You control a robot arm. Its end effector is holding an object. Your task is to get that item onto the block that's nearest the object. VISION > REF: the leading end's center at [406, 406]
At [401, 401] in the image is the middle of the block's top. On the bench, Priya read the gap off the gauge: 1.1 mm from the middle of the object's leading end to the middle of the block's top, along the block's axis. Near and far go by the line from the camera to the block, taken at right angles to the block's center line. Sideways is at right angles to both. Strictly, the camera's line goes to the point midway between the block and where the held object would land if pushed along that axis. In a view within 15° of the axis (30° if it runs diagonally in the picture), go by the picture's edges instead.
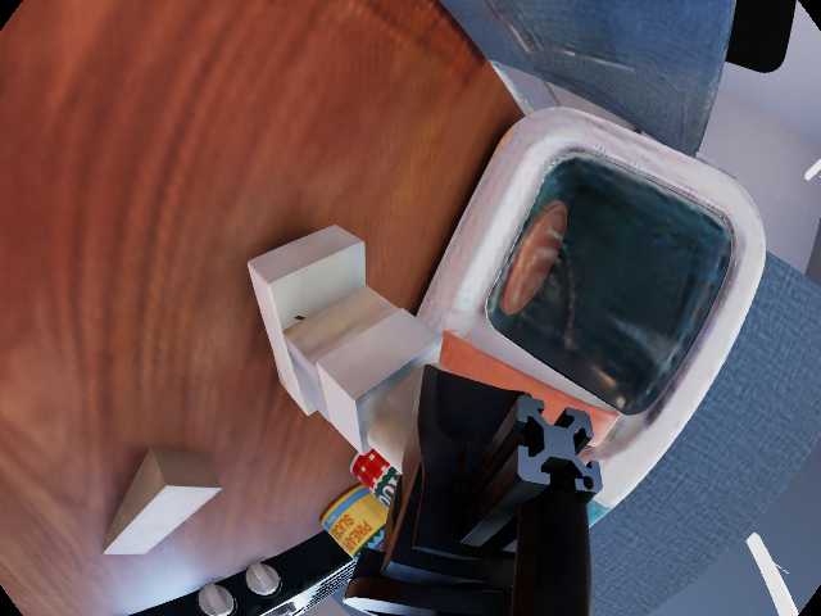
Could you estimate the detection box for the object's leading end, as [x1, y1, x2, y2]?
[366, 362, 441, 446]

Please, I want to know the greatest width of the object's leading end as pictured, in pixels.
107

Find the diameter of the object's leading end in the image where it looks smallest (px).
36

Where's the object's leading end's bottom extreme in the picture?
[371, 445]

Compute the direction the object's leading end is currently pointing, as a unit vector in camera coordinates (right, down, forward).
[-0.72, -0.49, 0.49]

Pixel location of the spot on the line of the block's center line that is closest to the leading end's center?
[404, 404]

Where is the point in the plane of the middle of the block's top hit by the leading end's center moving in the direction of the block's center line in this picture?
[403, 403]

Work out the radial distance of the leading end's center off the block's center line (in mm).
2.5
